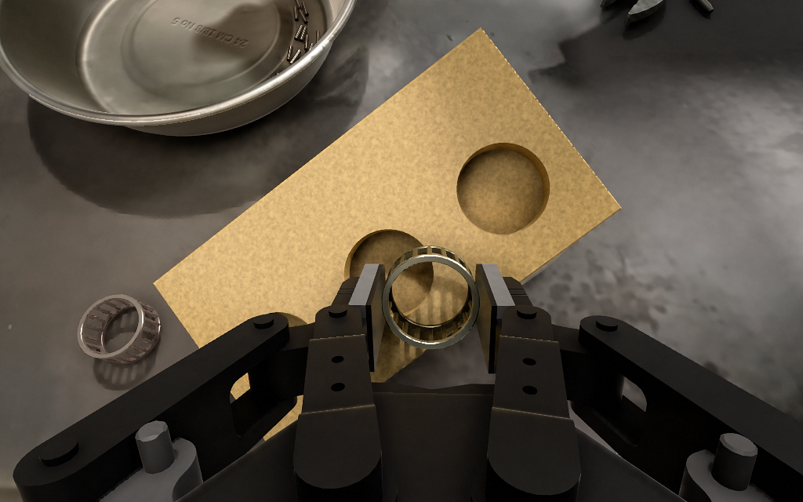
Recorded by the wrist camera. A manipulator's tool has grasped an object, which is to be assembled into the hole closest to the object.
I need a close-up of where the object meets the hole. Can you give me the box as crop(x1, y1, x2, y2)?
crop(310, 120, 580, 390)
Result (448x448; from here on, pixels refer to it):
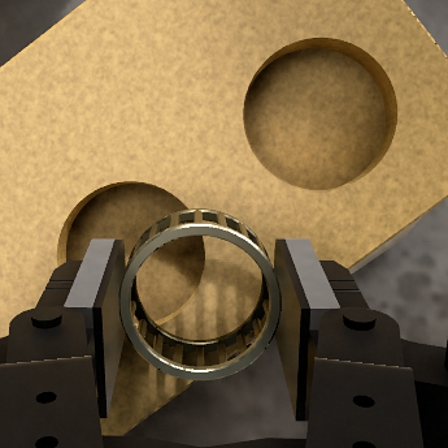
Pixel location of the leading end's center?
[198, 280]
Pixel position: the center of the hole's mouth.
[130, 256]
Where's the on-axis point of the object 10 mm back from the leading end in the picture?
[199, 292]
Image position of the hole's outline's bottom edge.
[130, 330]
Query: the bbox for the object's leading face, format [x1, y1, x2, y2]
[126, 208, 271, 348]
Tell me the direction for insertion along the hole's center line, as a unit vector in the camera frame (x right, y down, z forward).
[0.08, 0.00, 1.00]
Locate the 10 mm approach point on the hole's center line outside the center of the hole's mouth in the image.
[125, 258]
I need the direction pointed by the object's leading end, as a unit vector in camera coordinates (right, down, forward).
[0.06, -0.19, 0.98]
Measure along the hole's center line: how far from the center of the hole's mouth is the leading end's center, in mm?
Can't tell exactly from nearly end-on: probably 0 to 13 mm. A look from the side would settle it.
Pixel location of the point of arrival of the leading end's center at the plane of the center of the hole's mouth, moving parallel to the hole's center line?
[199, 278]
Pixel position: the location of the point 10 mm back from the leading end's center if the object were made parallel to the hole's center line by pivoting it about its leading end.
[198, 284]
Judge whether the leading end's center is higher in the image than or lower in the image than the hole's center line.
Lower
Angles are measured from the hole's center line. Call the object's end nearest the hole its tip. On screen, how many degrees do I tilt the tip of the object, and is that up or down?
11°, down
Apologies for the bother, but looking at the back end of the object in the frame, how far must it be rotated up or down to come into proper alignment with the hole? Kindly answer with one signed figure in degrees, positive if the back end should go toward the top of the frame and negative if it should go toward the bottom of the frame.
+11°
